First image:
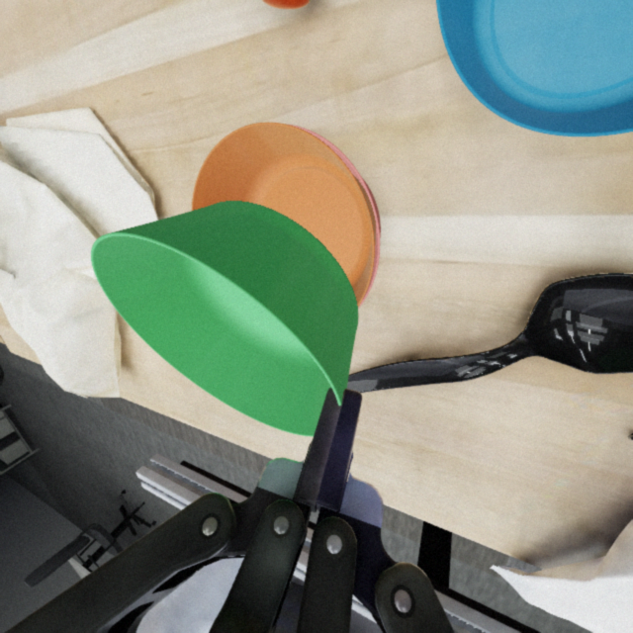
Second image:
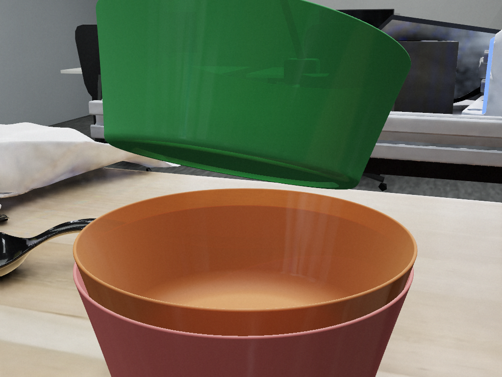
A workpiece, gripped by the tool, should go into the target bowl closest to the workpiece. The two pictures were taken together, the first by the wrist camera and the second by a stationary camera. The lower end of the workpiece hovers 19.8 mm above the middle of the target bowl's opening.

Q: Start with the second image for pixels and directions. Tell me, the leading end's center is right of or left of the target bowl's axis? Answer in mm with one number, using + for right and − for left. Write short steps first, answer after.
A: Leading end at (230, 168), target bowl at (245, 234)
Gap along the axis ≈ 19.8 mm
Pushed straight in, it lands at (230, 217)
Its miss has a component of 14.5 px left
Scale that way ≈ 2.66 px/mm
Offset = 14.5 / 2.66 = 5.5 mm
Final answer: -5.5
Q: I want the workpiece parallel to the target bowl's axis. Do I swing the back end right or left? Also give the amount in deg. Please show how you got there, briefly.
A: Leading end at (230, 168)
30 mm back along its center line: (244, 91)
If it were straight, that would be at (230, 89)
The difference has a component of 14.6 px right
At about 2.65 px/mm, that's 14.6 / 2.65 = 5.5 mm
Its back end leans asin(5.5 / 30) = 11° that way, so its leading end points left
Final answer: Left, 11 deg
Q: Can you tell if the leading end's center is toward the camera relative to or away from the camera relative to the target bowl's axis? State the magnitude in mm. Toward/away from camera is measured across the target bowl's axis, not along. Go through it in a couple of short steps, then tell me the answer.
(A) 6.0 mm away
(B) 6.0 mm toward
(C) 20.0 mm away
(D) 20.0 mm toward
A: The second image: leading end at (230, 168), target bowl at (245, 234)
The first image: leading end at (273, 288), target bowl at (271, 247)
Let g be the gap along the axis, d the offset away from the second image's camera, and s the offset to the right in the second image
s ≈ -5.5 mm
In the second image it looks 25.4 mm out along the axis: 0.94 g + 0.34 d = 25.4
In the first image it looks 20.0 mm across the axis (down is positive): 1.0 d = 20.0
Solving: g = 19.8 mm, d = 20.0 mm
Final answer: C
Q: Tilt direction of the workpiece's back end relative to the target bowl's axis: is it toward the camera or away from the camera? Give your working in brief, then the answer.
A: If it were straight, the workpiece would be seen about 76° from end-on
It's seen about 94° from end-on
Its back end leans 94 - 76 = 18° away from the camera, so its leading end points toward the camera
Final answer: Away
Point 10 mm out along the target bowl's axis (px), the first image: (261, 251)
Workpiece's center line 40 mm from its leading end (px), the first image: (225, 344)
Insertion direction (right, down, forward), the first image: [0.43, -0.40, 0.81]
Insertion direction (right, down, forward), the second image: [0.00, 0.96, 0.27]
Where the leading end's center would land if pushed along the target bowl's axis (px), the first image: (292, 277)
